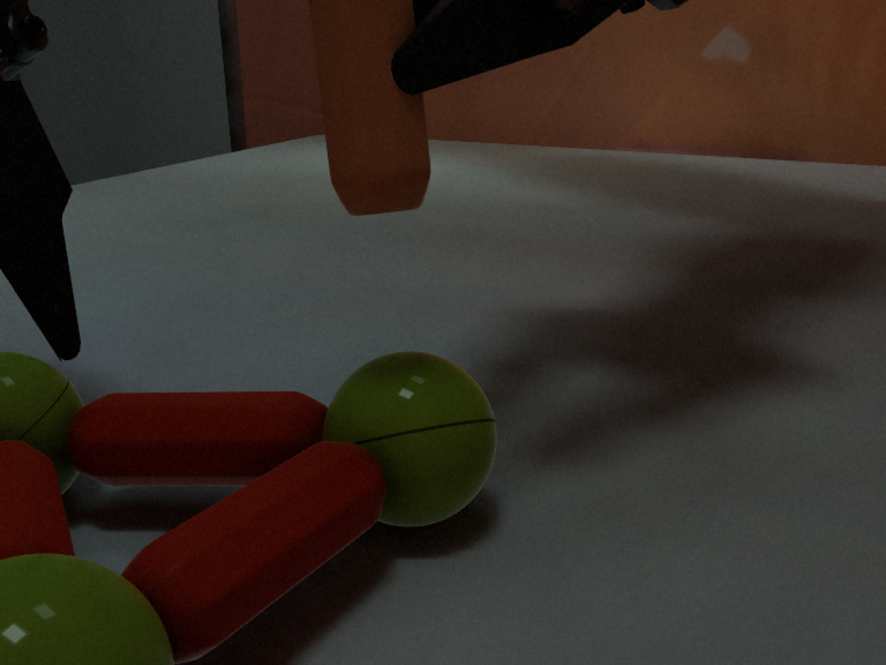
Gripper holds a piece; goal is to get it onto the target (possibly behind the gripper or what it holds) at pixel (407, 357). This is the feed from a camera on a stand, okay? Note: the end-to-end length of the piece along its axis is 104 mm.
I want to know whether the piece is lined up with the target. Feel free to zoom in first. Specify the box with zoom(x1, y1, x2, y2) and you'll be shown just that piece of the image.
zoom(180, 50, 580, 450)
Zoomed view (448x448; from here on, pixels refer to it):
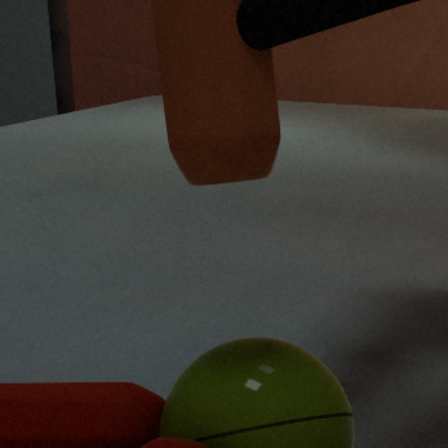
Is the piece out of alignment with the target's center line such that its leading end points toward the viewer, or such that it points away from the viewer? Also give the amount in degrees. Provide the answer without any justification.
Toward, 12°
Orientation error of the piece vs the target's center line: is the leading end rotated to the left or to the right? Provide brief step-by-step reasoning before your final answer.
Leading end at (248, 344)
50 mm back along its center line: (213, 31)
If it were straight, that would be at (238, 27)
The difference has a component of 26.7 px to the left
At about 6.6 px/mm, that's 26.7 / 6.6 = 4.0 mm
Its rear end leans asin(4.0 / 50) = 5° that way, so its leading end points to the right
So: Right
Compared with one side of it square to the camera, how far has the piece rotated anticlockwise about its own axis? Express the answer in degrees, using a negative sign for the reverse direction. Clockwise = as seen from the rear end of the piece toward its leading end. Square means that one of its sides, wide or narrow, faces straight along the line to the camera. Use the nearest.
0
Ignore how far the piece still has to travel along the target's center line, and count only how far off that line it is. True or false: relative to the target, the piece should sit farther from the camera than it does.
True
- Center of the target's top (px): (254, 344)
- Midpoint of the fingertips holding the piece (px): (198, 45)
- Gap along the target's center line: 3.1 mm
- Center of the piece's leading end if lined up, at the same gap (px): (254, 327)
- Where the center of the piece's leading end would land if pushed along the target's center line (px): (249, 362)
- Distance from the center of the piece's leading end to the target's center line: 8.2 mm
